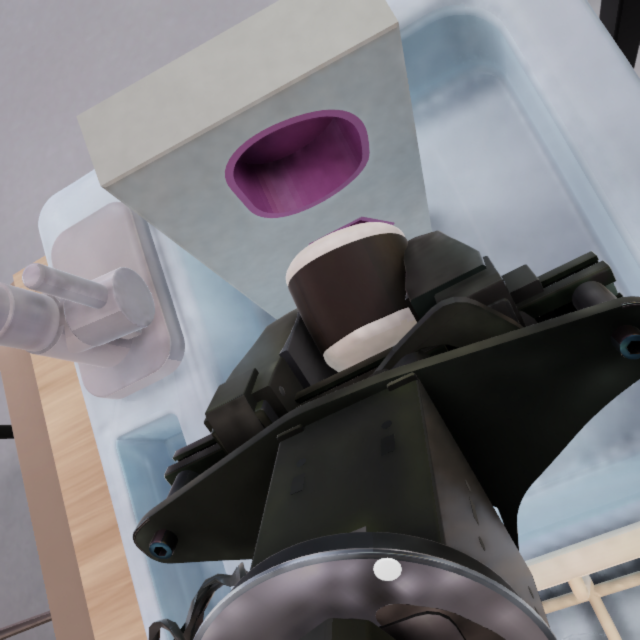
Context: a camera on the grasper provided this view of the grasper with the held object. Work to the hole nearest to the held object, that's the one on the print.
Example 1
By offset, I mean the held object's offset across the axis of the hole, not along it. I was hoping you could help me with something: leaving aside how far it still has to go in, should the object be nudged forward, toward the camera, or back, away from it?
back
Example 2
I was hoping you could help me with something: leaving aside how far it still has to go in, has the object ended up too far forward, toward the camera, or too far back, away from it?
forward
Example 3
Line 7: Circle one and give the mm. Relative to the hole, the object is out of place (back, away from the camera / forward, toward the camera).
Forward, toward the camera, 2 mm
